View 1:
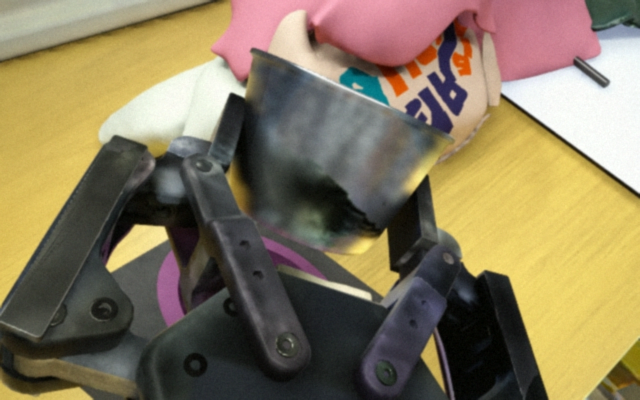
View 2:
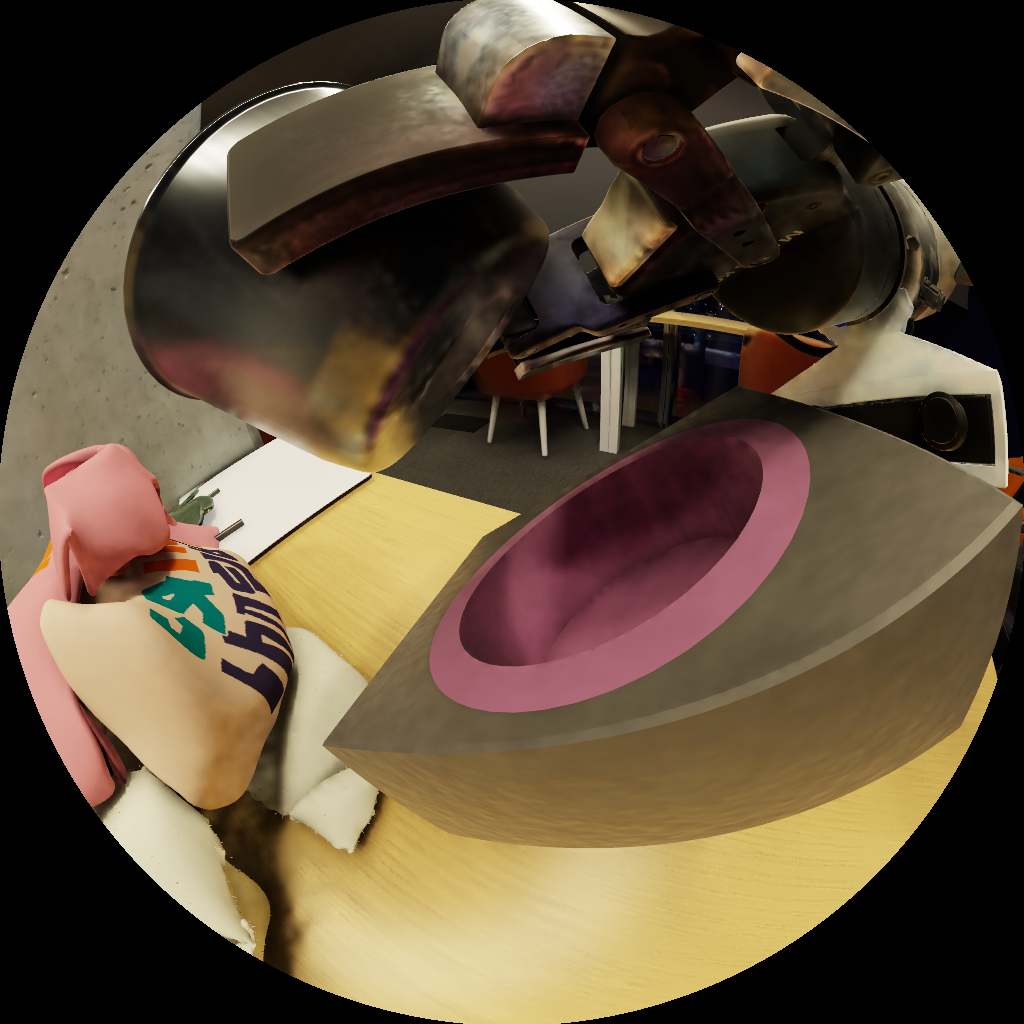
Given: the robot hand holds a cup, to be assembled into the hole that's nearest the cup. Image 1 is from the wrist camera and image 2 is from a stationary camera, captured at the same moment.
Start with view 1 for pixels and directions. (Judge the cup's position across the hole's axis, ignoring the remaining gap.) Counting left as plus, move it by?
-3.9 mm
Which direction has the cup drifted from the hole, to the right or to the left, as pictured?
It has drifted to the left.
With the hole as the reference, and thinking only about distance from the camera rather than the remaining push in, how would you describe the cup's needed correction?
Closer to the camera
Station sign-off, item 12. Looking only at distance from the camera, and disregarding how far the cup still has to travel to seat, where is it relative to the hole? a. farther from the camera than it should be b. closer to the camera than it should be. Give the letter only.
a
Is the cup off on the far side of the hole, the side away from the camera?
Yes
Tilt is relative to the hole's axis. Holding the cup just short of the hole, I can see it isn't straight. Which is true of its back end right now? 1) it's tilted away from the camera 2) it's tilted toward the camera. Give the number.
1
